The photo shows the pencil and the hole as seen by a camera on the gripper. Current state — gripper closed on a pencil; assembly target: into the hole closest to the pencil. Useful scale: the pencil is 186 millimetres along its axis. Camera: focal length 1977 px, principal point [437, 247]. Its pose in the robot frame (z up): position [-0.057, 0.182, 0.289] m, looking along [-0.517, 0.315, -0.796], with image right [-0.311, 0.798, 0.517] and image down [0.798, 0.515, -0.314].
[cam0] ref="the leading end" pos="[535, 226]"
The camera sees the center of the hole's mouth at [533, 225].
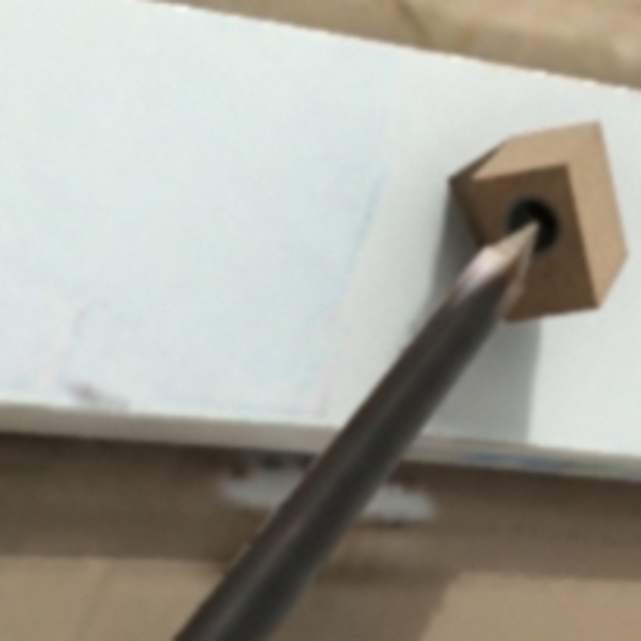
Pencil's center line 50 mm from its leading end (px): [388, 417]
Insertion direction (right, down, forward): [0.23, -0.26, 0.94]
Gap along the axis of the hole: 8.9 mm
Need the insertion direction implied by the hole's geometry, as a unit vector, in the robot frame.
[-0.76, 0.35, -0.54]
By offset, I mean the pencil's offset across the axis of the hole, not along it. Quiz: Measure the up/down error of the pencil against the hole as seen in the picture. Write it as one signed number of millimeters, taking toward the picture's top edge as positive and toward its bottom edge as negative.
+2.4 mm
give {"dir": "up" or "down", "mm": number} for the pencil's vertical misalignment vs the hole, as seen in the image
{"dir": "up", "mm": 2.4}
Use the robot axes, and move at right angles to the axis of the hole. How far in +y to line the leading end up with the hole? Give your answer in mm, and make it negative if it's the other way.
-0.1
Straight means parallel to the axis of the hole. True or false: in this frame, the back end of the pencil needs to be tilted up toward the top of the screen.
True
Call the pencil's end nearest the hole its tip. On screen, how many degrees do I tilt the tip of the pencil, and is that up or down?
10°, down
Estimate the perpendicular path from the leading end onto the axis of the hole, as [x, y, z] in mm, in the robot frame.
[1.8, -0.1, -2.5]
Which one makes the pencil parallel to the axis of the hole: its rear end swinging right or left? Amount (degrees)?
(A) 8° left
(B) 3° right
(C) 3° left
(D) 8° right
D
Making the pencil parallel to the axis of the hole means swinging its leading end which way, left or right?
Left
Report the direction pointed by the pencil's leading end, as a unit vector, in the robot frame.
[-0.88, 0.33, -0.35]
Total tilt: 13°
